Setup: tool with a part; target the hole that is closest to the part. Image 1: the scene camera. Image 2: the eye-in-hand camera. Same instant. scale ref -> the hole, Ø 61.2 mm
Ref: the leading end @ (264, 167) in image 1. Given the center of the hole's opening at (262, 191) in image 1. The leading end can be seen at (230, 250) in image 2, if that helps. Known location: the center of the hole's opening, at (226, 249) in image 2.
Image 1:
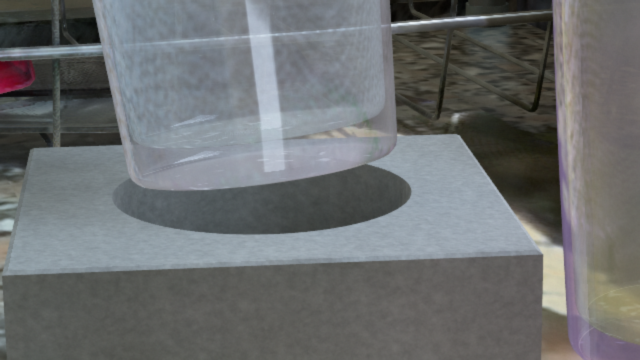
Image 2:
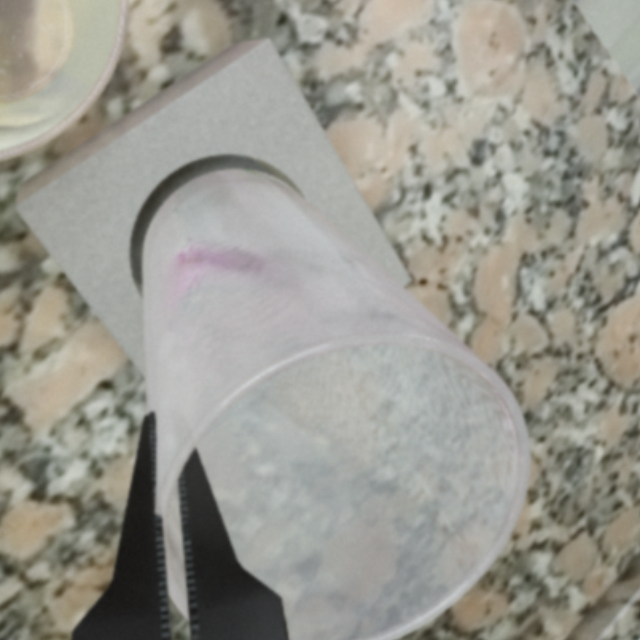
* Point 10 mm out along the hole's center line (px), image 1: (261, 144)
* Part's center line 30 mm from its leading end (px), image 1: (245, 21)
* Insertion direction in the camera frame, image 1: [0.01, 0.97, 0.26]
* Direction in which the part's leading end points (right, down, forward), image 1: [0.12, 0.98, 0.14]
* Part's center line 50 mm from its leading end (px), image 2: (267, 328)
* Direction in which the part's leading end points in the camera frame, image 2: [-0.23, -0.31, 0.92]
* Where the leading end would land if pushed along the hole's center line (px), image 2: (227, 247)
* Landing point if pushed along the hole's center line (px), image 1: (265, 192)
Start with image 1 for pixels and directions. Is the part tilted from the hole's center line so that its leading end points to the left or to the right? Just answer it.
Right
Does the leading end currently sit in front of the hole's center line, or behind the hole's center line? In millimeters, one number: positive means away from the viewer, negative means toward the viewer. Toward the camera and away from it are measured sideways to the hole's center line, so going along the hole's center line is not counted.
-0.6
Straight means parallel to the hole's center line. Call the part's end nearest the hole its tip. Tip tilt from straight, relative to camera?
7° toward the camera.
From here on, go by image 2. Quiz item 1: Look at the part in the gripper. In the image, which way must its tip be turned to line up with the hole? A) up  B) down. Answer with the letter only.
B
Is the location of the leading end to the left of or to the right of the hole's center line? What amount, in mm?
Right, 0.2 mm
